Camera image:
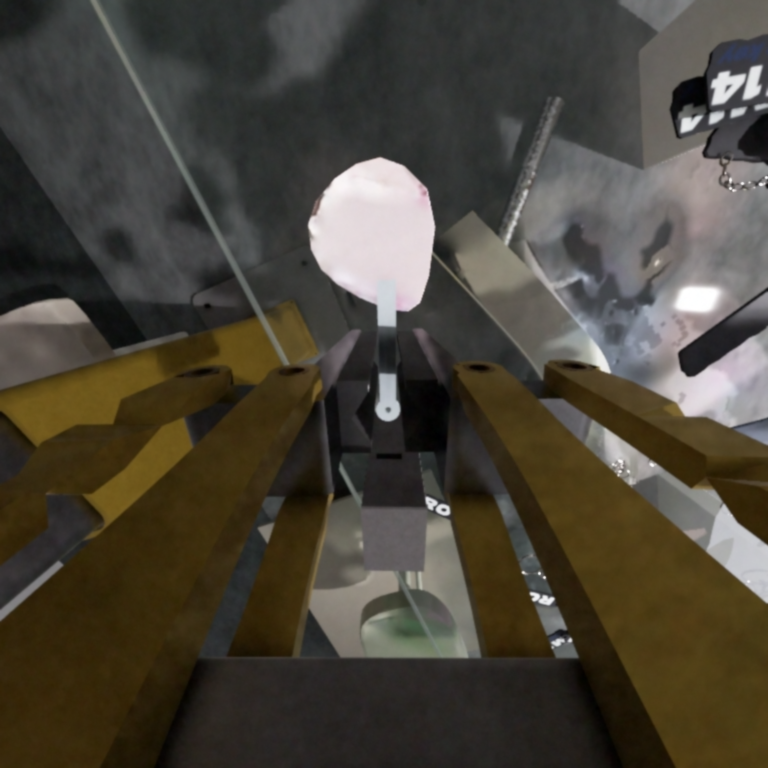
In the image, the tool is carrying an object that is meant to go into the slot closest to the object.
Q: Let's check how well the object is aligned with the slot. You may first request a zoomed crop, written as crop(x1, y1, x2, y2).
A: crop(280, 310, 470, 500)
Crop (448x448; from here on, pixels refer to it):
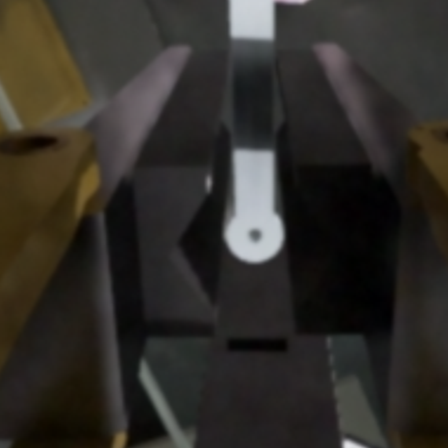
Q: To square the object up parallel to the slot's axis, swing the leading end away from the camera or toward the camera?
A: away
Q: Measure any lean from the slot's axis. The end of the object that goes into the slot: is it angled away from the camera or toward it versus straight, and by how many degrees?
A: Toward the camera, 8°
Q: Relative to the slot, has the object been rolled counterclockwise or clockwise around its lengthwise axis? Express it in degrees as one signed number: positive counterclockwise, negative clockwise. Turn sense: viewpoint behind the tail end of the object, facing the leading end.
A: 1
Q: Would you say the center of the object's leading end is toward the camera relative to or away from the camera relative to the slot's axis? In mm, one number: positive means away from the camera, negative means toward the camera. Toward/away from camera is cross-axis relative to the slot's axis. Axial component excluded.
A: -6.3
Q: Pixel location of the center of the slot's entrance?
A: (257, 344)
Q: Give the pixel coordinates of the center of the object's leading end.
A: (255, 259)
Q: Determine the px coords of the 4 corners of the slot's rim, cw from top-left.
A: (227, 338), (287, 338), (287, 351), (226, 351)
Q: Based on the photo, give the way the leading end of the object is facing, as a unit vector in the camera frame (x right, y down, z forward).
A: [0.02, 0.97, 0.24]
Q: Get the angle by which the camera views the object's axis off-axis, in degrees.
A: 69
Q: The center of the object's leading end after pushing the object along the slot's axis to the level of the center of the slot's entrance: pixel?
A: (256, 361)
